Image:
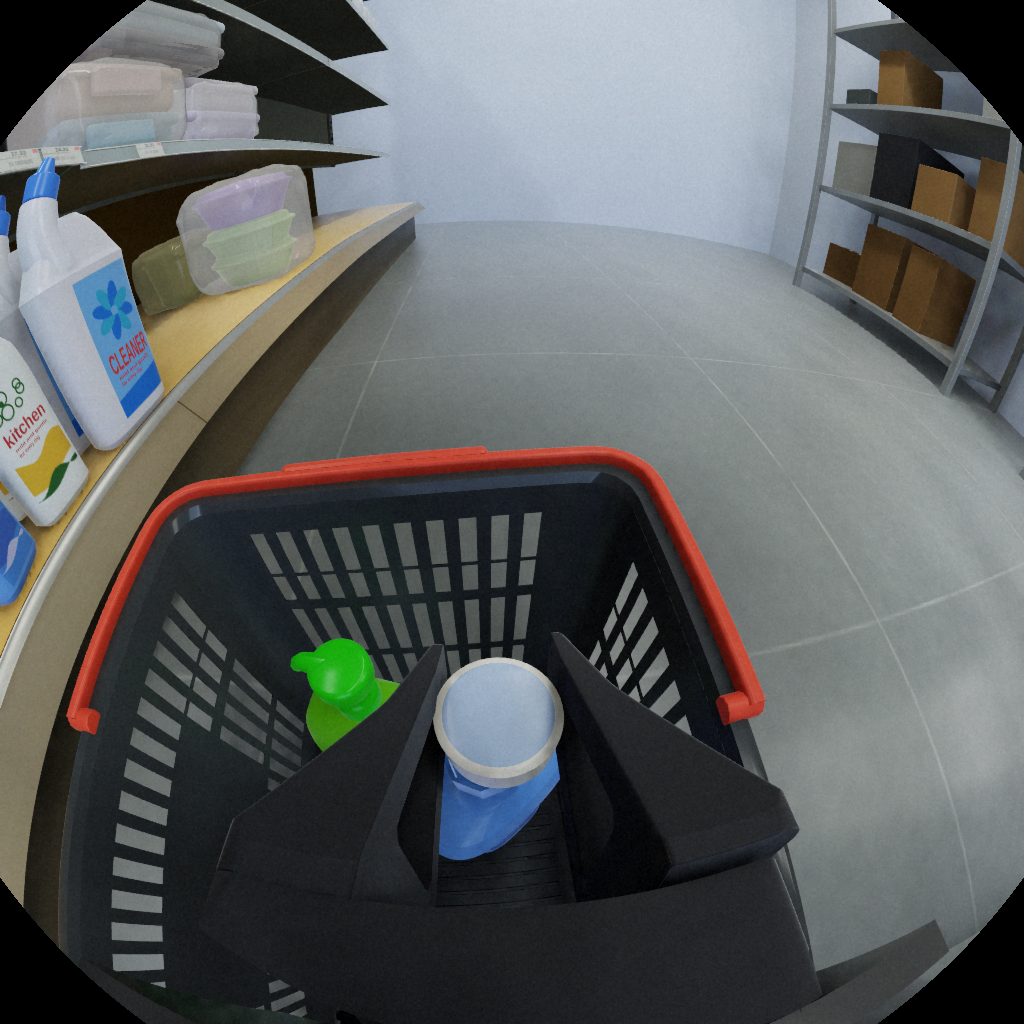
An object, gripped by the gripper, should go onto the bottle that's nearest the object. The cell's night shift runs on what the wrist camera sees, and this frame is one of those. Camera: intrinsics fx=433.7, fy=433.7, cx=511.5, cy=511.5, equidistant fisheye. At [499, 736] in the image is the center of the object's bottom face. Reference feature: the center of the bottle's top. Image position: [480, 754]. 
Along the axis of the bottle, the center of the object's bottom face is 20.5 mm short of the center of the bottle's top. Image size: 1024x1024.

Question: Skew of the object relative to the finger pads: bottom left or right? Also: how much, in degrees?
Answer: 1° right
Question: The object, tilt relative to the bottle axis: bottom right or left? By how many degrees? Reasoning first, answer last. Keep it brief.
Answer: Bottom at [499, 736]
20 mm back along its center line: [498, 715]
If it were straight, that would be at [498, 712]
The difference has a component of 0.5 px right
At about 4.44 px/mm, that's 0.5 / 4.44 = 0.1 mm
Its upper end leans asin(0.1 / 20) = 0° that way
Final answer: 0°
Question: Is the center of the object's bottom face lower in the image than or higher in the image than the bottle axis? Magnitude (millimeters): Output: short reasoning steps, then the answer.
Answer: Bottom at [499, 736], bottle at [480, 754]
Gap along the axis ≈ 20.5 mm
Pushed straight on, it lands at [500, 753]
Its miss has a component of 1.4 px up in the image
Scale that way ≈ 3.01 px/mm
Offset = 1.4 / 3.01 = 0.5 mm
Final answer: 0.5 mm higher
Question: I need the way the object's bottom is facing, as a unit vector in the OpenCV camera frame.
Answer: [-0.01, 0.69, 0.72]
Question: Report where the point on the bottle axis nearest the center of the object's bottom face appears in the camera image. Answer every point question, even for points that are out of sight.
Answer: [475, 737]
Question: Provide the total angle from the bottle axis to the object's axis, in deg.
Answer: 2
